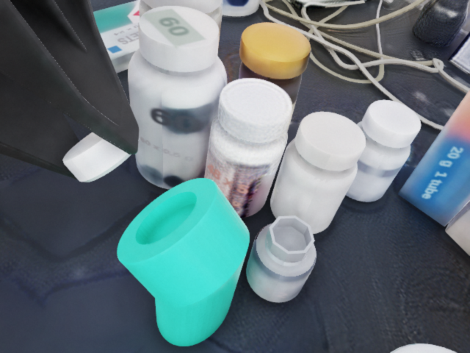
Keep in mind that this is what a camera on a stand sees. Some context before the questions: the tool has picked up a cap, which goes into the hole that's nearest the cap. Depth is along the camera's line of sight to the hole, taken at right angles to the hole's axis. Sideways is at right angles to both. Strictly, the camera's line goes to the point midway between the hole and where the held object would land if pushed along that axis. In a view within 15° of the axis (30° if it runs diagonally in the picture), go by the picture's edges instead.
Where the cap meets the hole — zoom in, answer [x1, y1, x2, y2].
[40, 80, 240, 280]
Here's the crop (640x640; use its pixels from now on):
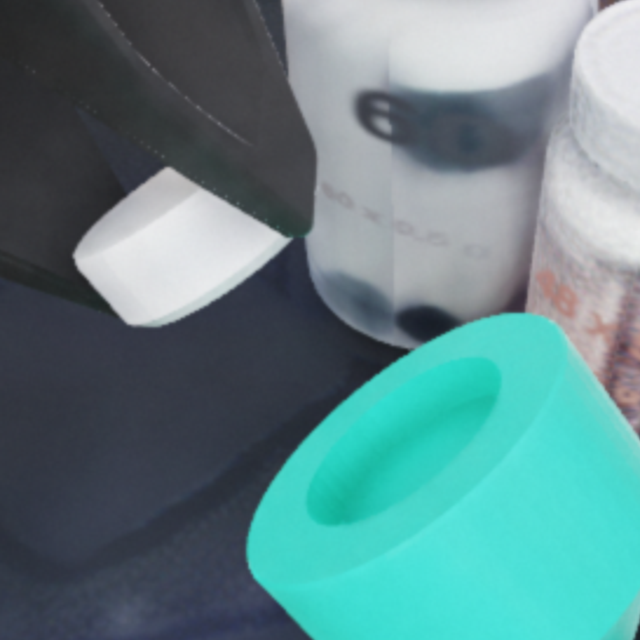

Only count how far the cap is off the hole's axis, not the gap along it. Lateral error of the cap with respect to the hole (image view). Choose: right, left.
Left

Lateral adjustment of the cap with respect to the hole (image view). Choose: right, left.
Right

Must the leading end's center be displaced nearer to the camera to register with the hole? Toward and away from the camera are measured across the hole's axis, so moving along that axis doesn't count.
yes

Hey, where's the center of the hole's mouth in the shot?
(402, 436)

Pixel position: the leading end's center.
(230, 260)

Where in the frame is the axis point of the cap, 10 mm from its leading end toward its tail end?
(175, 192)

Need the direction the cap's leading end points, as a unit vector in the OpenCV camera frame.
[0.50, 0.76, 0.42]

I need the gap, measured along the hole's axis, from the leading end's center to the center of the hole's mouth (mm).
29.9

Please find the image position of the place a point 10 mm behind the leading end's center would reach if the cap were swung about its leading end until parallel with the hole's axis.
(174, 193)

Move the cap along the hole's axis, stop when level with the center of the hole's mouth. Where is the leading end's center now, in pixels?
(379, 438)
